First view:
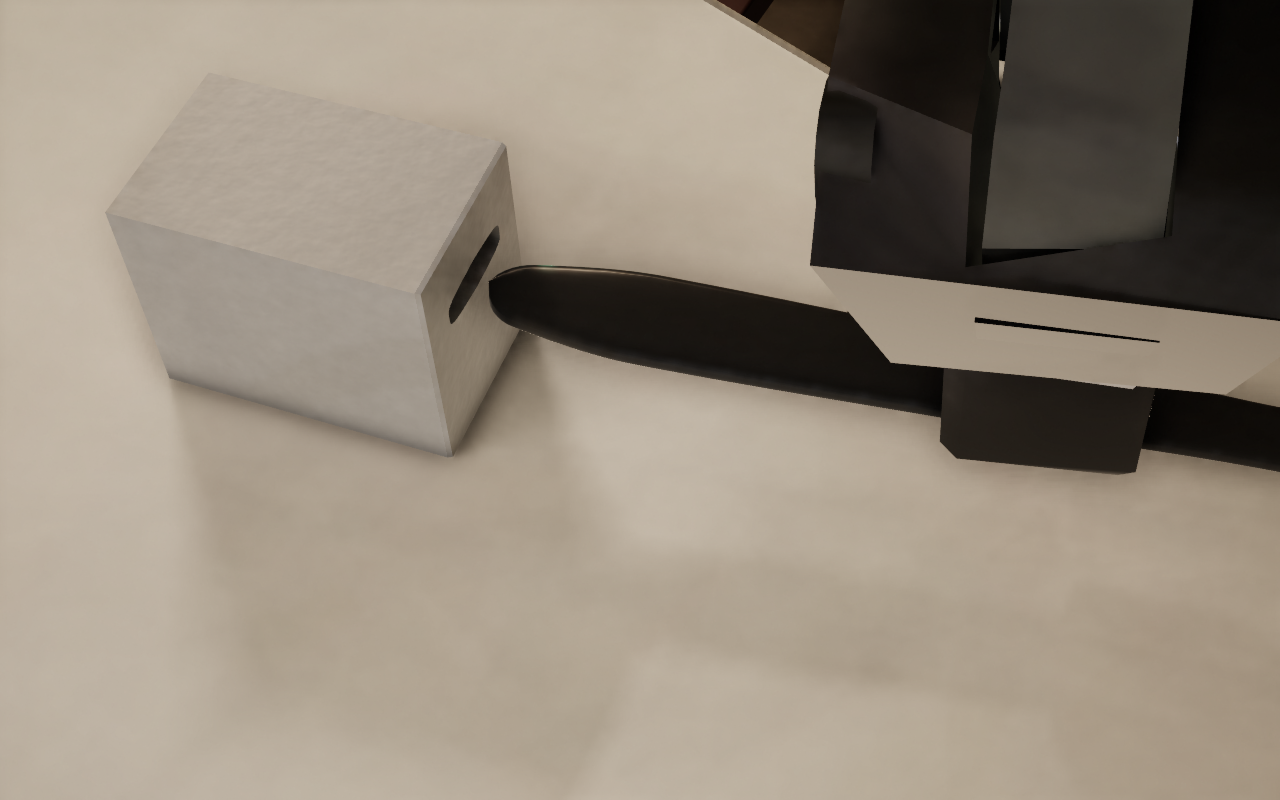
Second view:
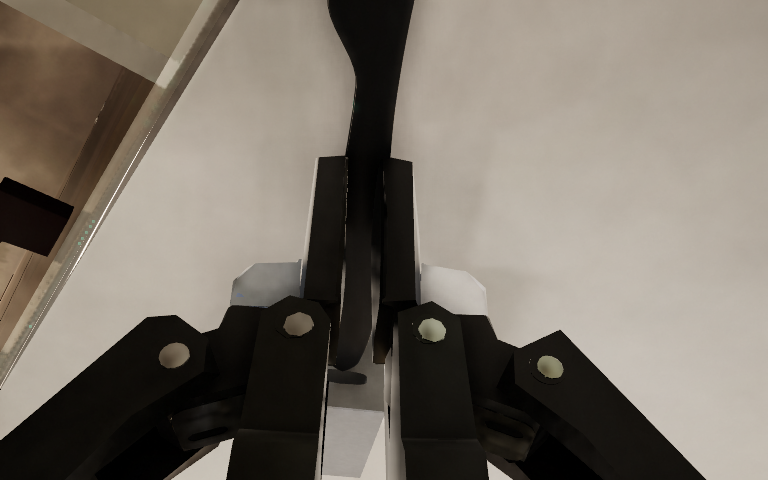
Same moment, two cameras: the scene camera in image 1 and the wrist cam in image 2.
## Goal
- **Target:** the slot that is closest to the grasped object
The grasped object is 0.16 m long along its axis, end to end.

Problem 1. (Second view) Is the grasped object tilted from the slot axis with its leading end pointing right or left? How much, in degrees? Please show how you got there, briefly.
Leading end at [342, 367]
50 mm back along its center line: [356, 239]
If it were straight, that would be at [377, 243]
The difference has a component of 22.0 px left
At about 4.41 px/mm, that's 22.0 / 4.41 = 5.0 mm
Its tail end leans asin(5.0 / 50) = 6° that way, so its leading end points right
So: right, 6 deg
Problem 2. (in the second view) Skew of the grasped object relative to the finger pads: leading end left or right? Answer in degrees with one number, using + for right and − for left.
-1
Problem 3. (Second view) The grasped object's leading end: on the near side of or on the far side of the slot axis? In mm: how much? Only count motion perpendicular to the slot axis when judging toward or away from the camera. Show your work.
The second view: leading end at [342, 367], slot at [341, 376]
The first view: leading end at [489, 289], slot at [474, 274]
Let g be the gap along the axis, d the offset away from the second view's camera, and s the offset to the right in the second view
s ≈ -0.3 mm
In the second view it looks 2.5 mm out along the axis: 0.56 g + 0.83 d = 2.5
In the first view it looks 2.1 mm out along the axis: 0.94 g + 0.22 d - 0.26 s = 2.1
Solving: g = 1.7 mm, d = 1.9 mm
So: far side, 1.9 mm
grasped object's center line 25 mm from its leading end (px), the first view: [698, 327]
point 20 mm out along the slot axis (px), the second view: [353, 333]
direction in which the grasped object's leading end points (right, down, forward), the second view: [-0.10, 0.70, 0.70]
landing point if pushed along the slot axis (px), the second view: [341, 370]
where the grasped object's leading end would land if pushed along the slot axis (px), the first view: [476, 286]
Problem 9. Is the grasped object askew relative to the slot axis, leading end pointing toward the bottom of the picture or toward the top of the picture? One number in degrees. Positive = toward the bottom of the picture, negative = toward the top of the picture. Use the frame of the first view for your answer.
+4
